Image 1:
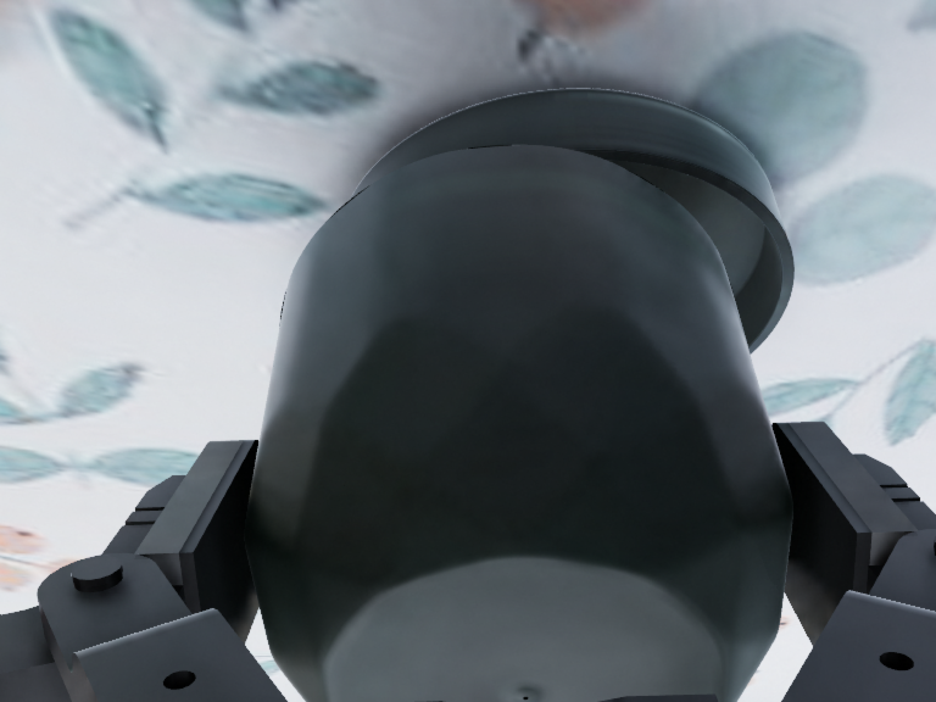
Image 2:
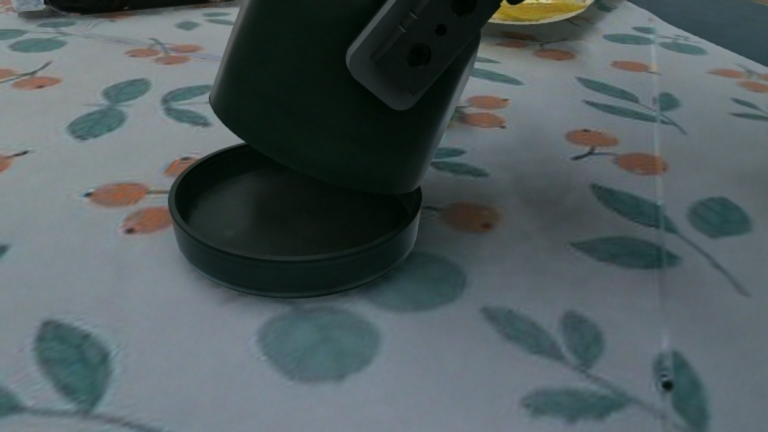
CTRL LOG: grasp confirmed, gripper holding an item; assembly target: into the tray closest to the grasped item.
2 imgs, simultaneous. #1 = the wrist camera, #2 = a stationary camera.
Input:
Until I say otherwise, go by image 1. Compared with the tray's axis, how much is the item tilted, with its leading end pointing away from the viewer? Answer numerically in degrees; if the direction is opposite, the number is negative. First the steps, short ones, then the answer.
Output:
If it were straight, the item would be seen about 57° from end-on
It's seen about 36° from end-on
Its tail end leans 57 - 36 = 21° toward the viewer, so its leading end points away from the viewer
Final answer: 21
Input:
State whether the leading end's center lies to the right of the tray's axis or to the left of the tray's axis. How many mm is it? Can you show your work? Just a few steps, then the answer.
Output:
Leading end at (507, 355), tray at (560, 312)
Gap along the axis ≈ 14.9 mm
Pushed straight in, it lands at (503, 285)
Its miss has a component of 54.9 px to the left
Scale that way ≈ 5.55 px/mm
Offset = 54.9 / 5.55 = 9.9 mm
Final answer: 9.9 mm left
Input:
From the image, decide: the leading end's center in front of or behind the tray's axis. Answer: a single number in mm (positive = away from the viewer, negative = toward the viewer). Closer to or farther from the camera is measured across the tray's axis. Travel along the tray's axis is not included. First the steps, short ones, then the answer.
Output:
Image 1: leading end at (507, 355), tray at (560, 312)
Image 2: leading end at (321, 133), tray at (298, 187)
Let g be the gap along the axis, d the offset away from image 1's camera, and s the offset to the right in image 1
s ≈ -9.9 mm
In image 1 it looks 6.4 mm out along the axis: 0.82 g + 0.58 d + 0.02 s = 6.4
In image 2 it looks 8.2 mm across the axis (right is positive): -0.99 d + 0.14 s = 8.2
Solving: g = 14.9 mm, d = -9.7 mm
Final answer: -9.7
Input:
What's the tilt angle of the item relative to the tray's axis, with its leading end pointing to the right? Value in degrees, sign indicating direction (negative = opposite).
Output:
-1
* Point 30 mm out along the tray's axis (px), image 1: (574, 457)
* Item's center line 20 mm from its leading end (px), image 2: (342, 79)
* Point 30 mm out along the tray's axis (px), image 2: (296, 103)
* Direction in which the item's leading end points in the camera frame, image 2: [-0.40, 0.82, 0.41]
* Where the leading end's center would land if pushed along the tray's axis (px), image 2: (321, 171)
